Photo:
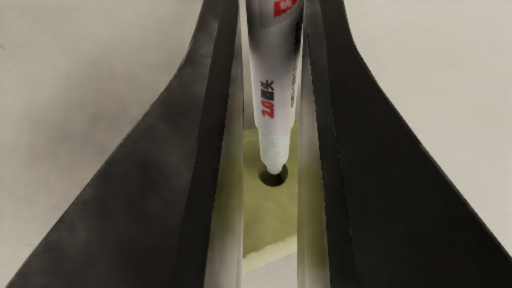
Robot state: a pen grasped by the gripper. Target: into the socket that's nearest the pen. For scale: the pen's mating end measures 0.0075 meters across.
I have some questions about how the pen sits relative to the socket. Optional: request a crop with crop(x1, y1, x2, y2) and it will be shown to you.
crop(220, 100, 320, 200)
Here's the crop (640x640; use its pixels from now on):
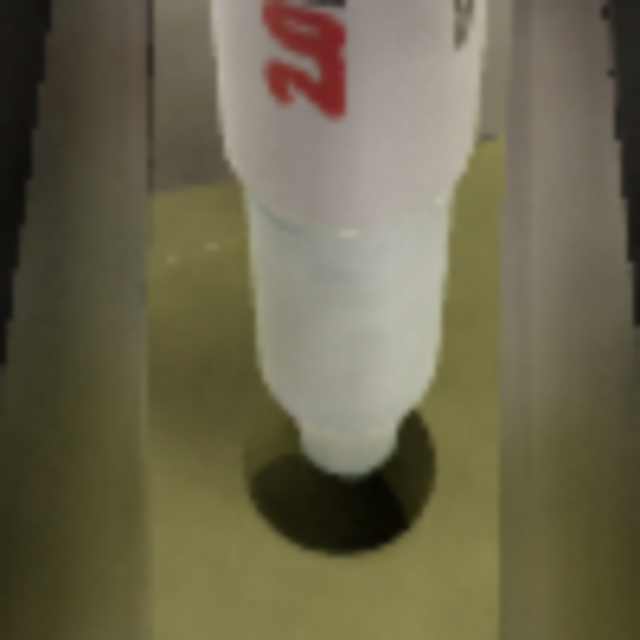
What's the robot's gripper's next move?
Swing the pen's back end 6° right and 4° to the near side, pivoting on its leading end. Then slide it straight in.
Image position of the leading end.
[348, 466]
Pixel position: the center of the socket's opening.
[339, 462]
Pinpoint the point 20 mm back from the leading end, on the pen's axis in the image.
[348, 276]
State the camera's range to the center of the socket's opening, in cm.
17.0 cm
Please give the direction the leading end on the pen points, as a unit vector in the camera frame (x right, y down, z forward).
[0.03, 0.45, 0.89]
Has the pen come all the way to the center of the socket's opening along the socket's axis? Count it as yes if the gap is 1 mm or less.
Yes
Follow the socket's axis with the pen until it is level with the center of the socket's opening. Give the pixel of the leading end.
[347, 470]
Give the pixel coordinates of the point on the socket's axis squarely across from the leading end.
[340, 457]
